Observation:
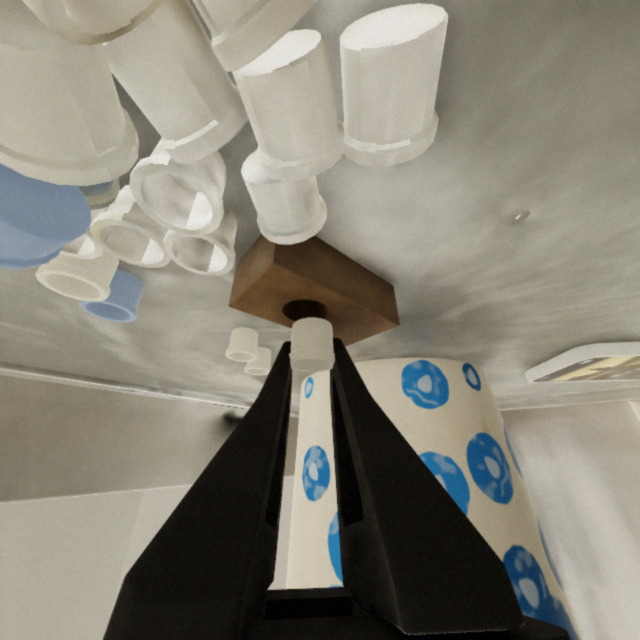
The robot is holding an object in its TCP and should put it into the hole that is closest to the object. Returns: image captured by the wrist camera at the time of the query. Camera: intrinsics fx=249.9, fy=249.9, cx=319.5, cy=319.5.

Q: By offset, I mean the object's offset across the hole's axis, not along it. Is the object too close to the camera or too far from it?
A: Too far
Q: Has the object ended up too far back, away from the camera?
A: Yes
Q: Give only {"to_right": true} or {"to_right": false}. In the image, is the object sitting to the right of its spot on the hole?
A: {"to_right": true}
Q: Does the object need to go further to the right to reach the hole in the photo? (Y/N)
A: N
